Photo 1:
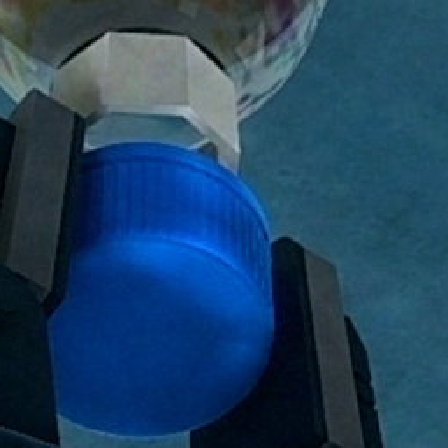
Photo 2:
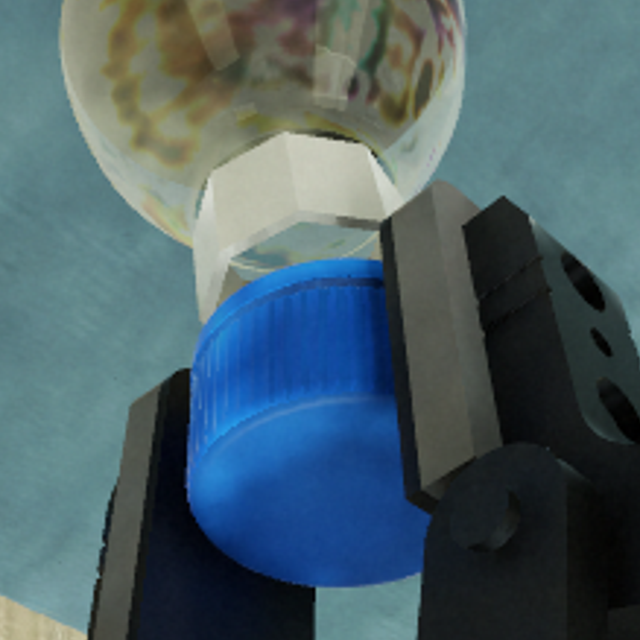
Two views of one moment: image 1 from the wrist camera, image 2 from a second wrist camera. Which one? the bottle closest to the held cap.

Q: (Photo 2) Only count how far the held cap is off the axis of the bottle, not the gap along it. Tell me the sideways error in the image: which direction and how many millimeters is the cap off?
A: Right, 1.5 mm
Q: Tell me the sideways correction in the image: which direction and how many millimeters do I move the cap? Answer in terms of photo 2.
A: Left, 1.5 mm
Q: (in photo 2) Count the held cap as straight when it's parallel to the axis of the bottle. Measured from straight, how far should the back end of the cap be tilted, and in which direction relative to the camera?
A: 2°, away from the camera
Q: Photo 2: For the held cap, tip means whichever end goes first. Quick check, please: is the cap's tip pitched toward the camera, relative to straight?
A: No
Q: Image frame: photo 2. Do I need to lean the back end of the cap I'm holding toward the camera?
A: No.
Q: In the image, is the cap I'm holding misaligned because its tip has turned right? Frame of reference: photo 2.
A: Yes
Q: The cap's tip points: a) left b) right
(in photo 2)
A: b
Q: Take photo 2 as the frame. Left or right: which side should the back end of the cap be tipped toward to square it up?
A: Right
